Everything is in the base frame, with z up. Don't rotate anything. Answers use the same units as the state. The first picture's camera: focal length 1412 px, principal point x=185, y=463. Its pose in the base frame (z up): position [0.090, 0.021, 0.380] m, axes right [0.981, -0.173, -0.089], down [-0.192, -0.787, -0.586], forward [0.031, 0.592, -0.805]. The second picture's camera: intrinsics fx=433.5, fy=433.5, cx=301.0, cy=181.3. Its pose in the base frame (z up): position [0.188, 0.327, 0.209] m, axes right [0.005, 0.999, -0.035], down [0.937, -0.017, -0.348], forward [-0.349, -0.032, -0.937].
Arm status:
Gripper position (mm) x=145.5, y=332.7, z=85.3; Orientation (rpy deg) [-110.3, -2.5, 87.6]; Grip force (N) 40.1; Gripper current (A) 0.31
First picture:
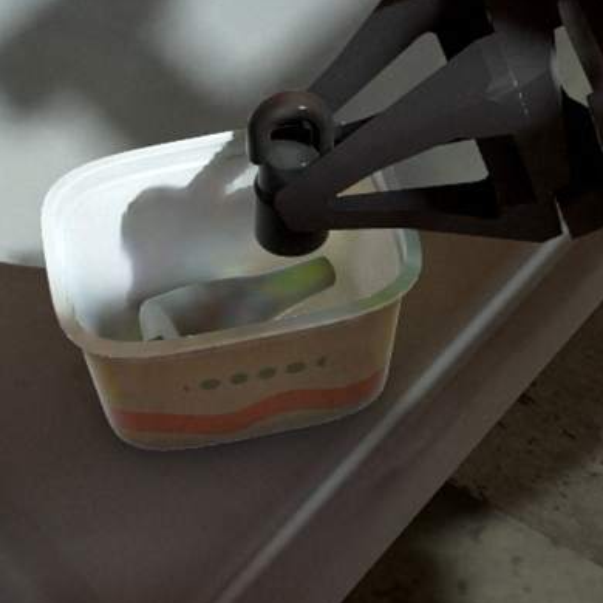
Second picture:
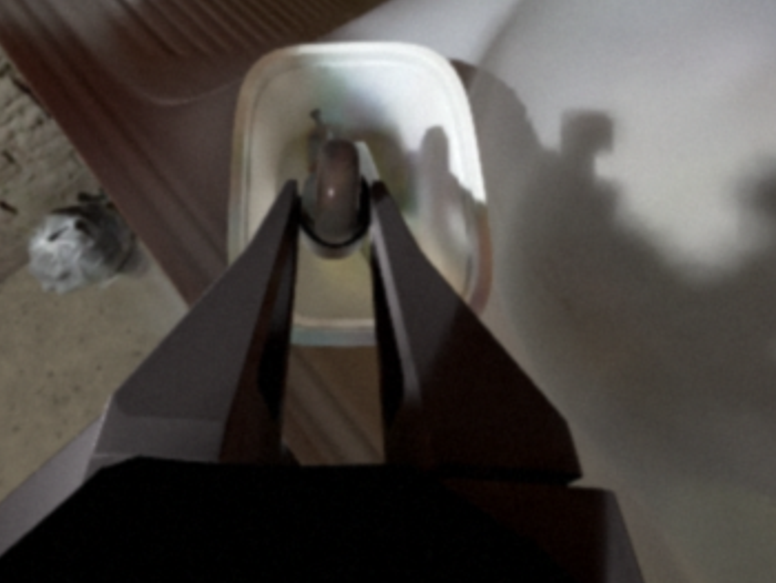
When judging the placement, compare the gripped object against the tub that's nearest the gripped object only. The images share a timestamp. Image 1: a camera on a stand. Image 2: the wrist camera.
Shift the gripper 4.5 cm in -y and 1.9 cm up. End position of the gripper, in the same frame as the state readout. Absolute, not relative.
x=145.5, y=287.7, z=104.3
